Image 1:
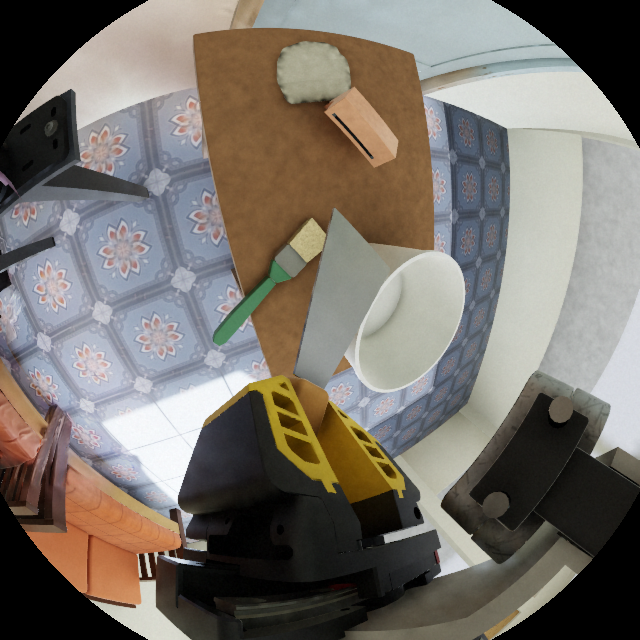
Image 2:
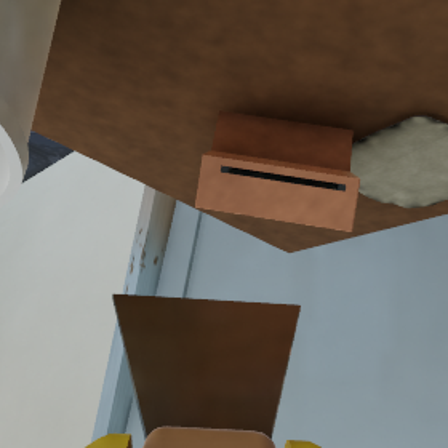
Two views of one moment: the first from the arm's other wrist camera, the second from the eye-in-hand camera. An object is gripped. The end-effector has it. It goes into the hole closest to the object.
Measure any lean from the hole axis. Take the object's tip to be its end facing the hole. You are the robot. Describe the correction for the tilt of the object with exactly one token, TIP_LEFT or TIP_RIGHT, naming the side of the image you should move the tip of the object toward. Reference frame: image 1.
TIP_LEFT
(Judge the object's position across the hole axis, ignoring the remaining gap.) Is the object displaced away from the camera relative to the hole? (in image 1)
No
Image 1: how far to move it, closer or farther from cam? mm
farther, 11.0 mm
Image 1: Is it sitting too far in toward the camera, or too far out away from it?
Too far in toward the camera
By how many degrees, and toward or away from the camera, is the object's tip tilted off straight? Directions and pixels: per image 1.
3 degrees, away from the camera.
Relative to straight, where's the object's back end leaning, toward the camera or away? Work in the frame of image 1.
It's leaning toward the camera.
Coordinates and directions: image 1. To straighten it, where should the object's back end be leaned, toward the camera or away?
It should be leaned away from the camera.
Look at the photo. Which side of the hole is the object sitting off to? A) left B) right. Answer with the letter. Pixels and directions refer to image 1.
B
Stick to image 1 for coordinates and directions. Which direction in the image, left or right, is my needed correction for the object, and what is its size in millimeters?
Left, 36.6 mm
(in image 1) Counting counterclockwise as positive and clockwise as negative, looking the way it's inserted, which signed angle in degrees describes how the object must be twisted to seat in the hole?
-4°
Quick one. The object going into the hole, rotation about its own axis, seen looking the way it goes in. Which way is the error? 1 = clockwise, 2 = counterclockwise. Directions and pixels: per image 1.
2
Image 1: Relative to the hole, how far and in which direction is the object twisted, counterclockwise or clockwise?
It's twisted 4° counterclockwise.
